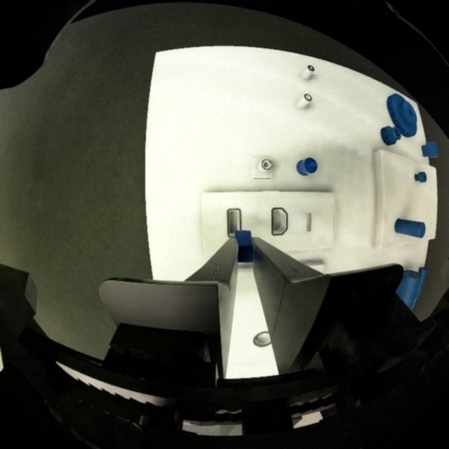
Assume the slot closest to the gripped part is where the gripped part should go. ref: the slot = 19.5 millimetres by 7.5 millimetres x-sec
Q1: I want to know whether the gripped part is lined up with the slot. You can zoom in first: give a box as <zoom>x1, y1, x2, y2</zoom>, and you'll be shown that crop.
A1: <zoom>190, 190, 290, 290</zoom>
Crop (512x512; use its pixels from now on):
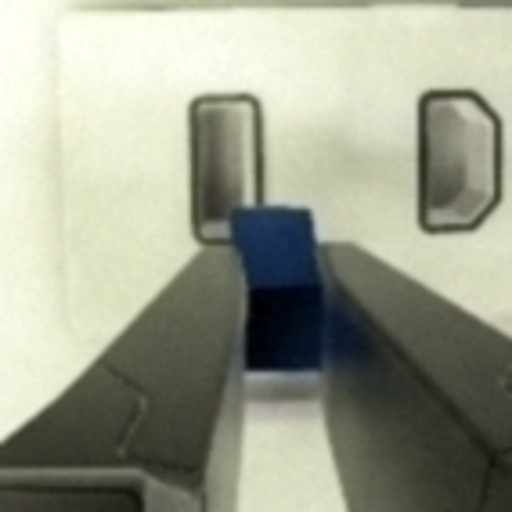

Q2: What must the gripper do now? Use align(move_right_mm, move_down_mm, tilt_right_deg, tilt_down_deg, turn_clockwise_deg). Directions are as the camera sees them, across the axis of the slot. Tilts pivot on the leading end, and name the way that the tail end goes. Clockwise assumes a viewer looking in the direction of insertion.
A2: align(-3.2, -11.0, 3, -1, -1)

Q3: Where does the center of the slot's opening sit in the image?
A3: (226, 170)

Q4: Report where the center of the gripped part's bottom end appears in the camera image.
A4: (264, 273)

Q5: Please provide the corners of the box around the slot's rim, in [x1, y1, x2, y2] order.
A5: [200, 105, 252, 234]

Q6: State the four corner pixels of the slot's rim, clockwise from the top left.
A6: (200, 107), (249, 105), (252, 232), (203, 234)

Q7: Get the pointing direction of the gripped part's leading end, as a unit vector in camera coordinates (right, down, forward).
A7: [0.02, -0.14, 0.99]

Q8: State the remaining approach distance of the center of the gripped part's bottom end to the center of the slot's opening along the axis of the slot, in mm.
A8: Unclear when looking along the axis: about 13 to 29 mm. A look from the side would help.

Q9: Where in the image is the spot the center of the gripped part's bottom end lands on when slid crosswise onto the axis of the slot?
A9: (240, 190)

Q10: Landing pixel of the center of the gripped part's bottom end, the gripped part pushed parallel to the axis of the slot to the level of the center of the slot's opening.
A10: (246, 241)
